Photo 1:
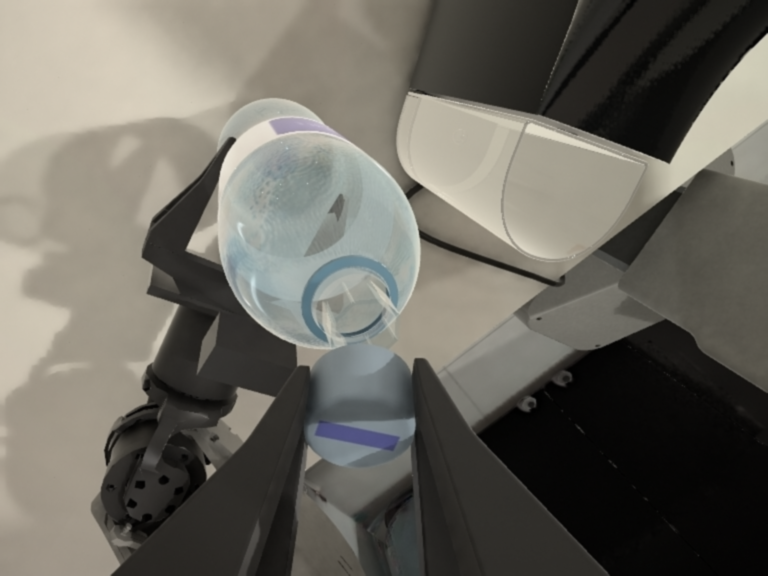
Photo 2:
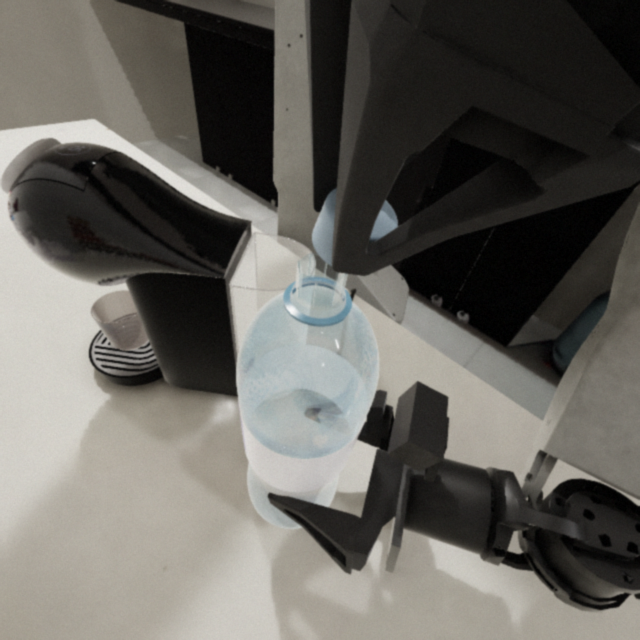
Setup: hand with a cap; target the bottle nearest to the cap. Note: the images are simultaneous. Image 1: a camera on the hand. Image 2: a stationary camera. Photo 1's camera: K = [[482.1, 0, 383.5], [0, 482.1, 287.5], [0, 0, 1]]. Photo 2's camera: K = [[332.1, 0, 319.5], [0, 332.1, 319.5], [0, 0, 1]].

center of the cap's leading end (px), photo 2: [346, 244]

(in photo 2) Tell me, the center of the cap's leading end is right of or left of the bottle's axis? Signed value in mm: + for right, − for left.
8.3

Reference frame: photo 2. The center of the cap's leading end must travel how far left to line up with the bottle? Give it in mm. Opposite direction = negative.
8.3

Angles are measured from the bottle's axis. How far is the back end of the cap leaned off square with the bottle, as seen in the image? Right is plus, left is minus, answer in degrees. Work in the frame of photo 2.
11°
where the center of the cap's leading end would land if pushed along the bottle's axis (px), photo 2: [340, 274]
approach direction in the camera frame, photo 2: [-0.11, 0.69, 0.71]
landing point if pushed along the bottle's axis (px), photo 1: [348, 353]
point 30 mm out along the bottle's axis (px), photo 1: [397, 393]
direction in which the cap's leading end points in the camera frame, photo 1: [-0.03, -0.55, 0.84]

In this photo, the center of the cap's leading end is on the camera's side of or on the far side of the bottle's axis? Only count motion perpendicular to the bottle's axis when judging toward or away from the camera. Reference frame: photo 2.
camera's side

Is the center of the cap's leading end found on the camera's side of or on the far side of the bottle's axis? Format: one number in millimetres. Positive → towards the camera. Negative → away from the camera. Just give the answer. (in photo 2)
3.1
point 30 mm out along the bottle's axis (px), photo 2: [331, 202]
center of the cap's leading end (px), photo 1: [360, 384]
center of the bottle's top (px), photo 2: [322, 267]
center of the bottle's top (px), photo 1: [365, 331]
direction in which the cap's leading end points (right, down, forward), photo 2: [-0.27, 0.48, 0.83]

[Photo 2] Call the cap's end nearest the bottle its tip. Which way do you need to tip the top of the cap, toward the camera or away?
away

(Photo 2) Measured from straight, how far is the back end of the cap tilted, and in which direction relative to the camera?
12°, toward the camera
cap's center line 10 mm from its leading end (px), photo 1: [360, 411]
